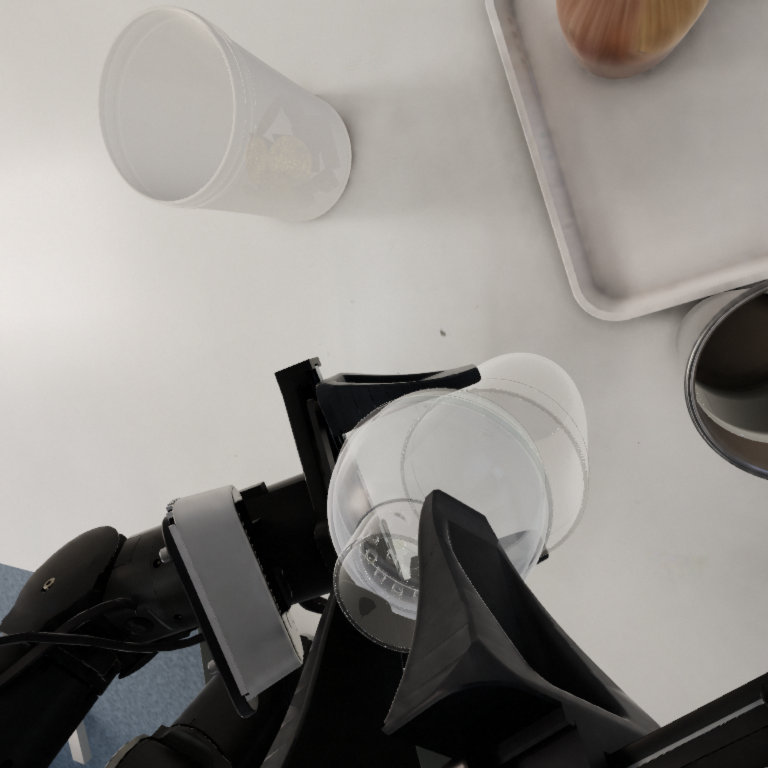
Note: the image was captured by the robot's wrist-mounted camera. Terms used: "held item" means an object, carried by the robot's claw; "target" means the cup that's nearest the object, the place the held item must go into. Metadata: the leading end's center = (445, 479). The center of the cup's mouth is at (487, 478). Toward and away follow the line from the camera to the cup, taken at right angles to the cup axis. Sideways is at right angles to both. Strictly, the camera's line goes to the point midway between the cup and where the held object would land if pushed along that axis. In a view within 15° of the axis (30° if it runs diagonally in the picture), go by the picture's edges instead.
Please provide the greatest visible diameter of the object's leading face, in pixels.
194 px

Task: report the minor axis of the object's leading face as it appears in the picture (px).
170 px

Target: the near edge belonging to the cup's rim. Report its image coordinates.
(530, 403)

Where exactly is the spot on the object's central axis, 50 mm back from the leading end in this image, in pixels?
(418, 544)

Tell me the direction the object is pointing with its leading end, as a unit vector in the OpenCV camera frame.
[0.30, -0.26, 0.92]

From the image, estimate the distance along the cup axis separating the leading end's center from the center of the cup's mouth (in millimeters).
23 mm

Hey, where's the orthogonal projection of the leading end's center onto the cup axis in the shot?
(478, 500)

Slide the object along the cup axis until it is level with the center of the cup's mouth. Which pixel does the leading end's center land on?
(458, 460)

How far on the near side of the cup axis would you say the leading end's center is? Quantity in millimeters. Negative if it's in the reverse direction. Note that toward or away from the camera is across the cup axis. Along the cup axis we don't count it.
1

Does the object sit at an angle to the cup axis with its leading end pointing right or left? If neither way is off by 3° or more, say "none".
left

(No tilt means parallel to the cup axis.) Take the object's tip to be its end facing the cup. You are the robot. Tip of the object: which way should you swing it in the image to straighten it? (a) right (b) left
a
